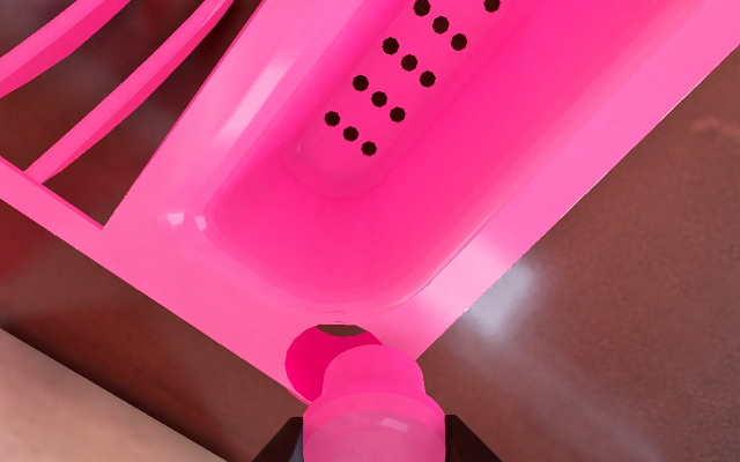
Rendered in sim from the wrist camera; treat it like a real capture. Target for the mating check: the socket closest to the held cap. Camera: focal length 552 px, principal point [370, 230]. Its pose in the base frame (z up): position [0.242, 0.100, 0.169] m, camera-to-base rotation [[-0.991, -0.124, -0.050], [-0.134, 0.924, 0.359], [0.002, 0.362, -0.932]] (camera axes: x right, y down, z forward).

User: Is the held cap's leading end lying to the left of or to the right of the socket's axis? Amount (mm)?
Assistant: right, 8.3 mm

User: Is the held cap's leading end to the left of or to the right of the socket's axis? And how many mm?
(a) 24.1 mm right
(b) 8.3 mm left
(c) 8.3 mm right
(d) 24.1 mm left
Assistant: c

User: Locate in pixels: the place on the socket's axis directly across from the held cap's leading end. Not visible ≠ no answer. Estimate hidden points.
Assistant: [336, 381]

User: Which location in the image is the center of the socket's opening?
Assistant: [337, 366]

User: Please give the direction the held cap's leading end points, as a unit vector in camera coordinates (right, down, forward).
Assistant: [0.00, -0.50, 0.87]

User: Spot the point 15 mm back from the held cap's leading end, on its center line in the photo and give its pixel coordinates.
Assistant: [374, 438]

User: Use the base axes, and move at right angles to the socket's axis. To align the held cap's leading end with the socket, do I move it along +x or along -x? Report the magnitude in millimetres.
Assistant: +x, 8.2 mm

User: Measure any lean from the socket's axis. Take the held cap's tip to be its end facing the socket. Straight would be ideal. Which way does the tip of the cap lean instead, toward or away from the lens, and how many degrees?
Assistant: Toward the lens, 8.6°

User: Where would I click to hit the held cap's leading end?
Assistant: [373, 382]

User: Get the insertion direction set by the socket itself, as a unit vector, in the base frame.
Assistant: [0.00, 0.00, -1.00]

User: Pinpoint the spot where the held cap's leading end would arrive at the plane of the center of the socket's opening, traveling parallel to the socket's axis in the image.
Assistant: [373, 367]

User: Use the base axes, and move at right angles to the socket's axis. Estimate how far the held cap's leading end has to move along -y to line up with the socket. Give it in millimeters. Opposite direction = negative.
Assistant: -0.8

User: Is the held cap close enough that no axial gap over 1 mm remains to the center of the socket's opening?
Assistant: no

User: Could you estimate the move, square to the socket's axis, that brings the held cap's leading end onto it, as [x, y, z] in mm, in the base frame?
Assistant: [8.2, 0.8, 0.0]

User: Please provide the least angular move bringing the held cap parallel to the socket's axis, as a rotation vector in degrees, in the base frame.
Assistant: [9, 1, 0]

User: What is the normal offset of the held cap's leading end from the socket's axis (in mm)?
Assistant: 8.3 mm

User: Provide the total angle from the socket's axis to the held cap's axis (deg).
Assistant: 8.6°
